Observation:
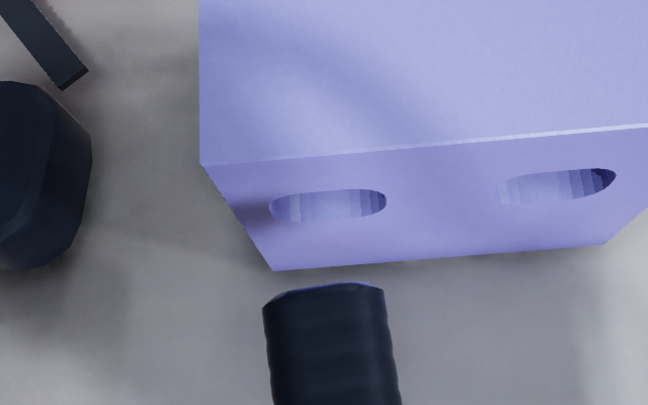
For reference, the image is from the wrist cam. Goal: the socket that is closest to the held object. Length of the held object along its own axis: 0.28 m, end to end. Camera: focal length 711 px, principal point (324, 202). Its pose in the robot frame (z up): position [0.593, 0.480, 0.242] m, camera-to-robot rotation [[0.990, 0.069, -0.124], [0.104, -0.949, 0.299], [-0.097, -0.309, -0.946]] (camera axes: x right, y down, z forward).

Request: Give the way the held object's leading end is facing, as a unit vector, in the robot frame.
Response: [-0.25, 0.97, -0.07]
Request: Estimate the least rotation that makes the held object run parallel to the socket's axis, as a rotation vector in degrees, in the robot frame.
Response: [4, 1, -5]
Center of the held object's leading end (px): (322, 295)
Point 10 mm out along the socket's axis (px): (330, 244)
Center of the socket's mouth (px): (328, 206)
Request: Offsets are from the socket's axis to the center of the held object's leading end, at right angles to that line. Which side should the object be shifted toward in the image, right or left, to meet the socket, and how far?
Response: Right, 2.9 mm
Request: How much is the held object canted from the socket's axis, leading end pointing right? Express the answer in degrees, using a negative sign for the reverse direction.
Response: -4.6
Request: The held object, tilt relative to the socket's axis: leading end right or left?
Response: Left
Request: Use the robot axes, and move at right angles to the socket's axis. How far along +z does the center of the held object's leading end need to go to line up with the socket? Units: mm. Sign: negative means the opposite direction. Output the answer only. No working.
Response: -6.2
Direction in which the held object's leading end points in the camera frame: [-0.14, -0.91, 0.38]
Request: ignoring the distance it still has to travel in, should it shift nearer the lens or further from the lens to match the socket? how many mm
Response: further from the lens, 6.0 mm
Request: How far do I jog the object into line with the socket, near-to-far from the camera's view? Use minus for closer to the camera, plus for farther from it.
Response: +6.0 mm
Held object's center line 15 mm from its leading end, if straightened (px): (326, 360)
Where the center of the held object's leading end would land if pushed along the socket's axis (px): (316, 199)
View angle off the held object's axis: 74.8°
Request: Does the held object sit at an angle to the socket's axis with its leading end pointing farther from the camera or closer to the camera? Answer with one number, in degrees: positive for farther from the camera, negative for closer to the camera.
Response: 4.3
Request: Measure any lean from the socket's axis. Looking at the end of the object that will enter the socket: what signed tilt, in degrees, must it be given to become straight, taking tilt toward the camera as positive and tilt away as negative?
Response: 4.3°
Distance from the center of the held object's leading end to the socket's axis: 6.6 mm
